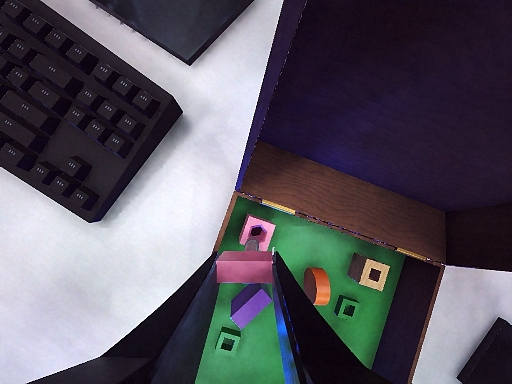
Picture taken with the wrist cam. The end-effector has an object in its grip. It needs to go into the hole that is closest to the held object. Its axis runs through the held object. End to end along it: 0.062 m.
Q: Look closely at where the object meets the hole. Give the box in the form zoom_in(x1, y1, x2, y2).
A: zoom_in(220, 170, 320, 270)
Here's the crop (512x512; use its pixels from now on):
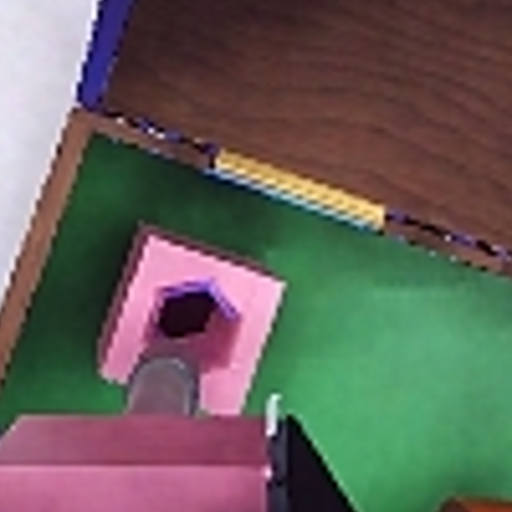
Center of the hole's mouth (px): (193, 329)
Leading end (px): (168, 372)
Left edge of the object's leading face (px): (134, 371)
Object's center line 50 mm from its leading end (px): (136, 480)
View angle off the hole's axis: 13°
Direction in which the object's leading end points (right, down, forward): [0.05, 0.03, 1.00]
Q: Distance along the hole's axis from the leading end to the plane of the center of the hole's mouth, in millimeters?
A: Can't tell exactly when looking along the axis: roughly 0 to 13 mm. A side view would help.
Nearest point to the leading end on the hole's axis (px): (198, 339)
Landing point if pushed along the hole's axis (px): (164, 359)
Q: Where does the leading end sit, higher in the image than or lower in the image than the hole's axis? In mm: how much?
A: Lower, 5 mm
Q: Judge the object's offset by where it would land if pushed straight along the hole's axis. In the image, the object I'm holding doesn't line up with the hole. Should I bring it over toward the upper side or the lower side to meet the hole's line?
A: upper
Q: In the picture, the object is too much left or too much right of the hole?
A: Too much left
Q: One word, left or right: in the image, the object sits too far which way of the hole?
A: left
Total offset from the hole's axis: 7 mm
